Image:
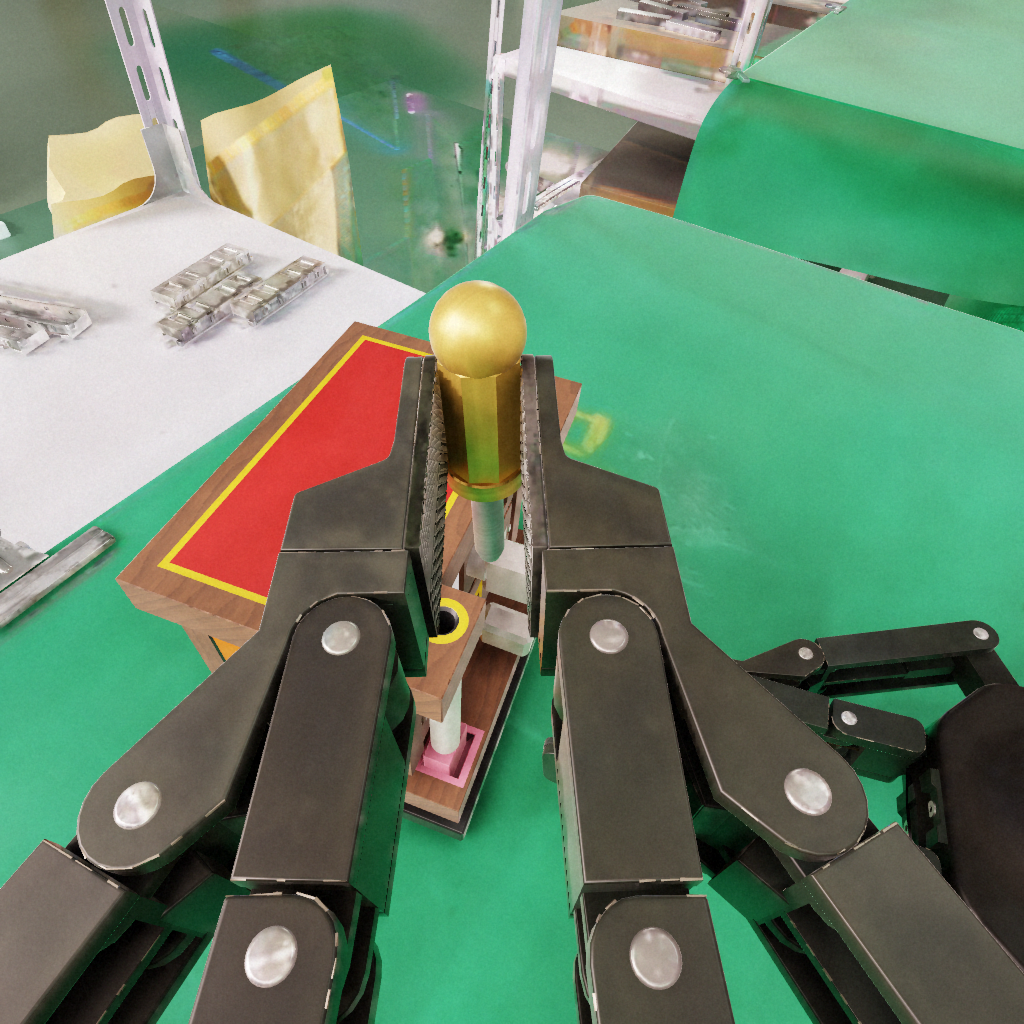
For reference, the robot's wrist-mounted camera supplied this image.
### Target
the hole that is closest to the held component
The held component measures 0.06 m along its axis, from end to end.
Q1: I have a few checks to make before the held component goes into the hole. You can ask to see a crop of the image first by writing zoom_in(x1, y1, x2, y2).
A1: zoom_in(300, 440, 560, 700)
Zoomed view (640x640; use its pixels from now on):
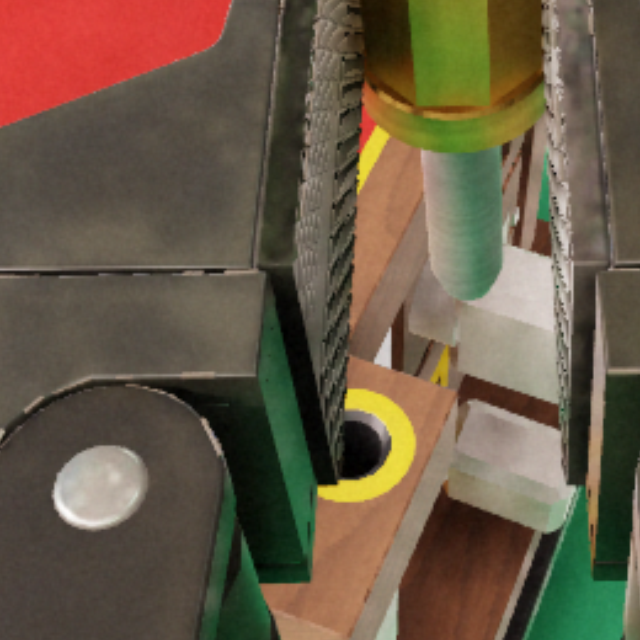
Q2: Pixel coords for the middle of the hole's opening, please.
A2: [350, 443]
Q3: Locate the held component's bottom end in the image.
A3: [468, 282]
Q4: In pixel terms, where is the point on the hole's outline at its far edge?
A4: [351, 412]
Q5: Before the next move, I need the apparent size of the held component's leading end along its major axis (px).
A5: 60 px
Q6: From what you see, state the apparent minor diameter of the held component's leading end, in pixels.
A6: 48 px
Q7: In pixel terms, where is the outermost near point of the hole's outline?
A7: [348, 476]
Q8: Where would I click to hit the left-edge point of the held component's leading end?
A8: [438, 283]
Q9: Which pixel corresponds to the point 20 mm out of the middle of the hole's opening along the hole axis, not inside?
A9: [347, 330]
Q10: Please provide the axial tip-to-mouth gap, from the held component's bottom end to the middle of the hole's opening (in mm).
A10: 32.6 mm
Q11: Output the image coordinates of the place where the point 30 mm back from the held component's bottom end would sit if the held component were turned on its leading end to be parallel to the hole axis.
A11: [489, 25]
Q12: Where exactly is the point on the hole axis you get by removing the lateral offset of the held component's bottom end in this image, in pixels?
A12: [346, 245]
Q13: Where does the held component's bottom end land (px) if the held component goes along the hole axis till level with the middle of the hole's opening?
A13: [452, 476]
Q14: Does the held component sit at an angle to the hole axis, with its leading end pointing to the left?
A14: no
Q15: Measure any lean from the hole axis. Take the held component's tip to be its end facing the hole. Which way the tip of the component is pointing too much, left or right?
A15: It points too much to the right.
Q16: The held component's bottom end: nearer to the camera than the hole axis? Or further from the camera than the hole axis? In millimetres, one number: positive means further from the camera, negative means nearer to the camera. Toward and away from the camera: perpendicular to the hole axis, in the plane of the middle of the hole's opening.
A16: -3.5
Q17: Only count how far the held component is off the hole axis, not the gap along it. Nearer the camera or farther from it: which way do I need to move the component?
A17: Farther from it.
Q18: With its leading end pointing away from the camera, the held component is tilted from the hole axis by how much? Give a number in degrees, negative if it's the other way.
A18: 0
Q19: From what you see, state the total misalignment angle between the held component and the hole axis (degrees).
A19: 5 degrees
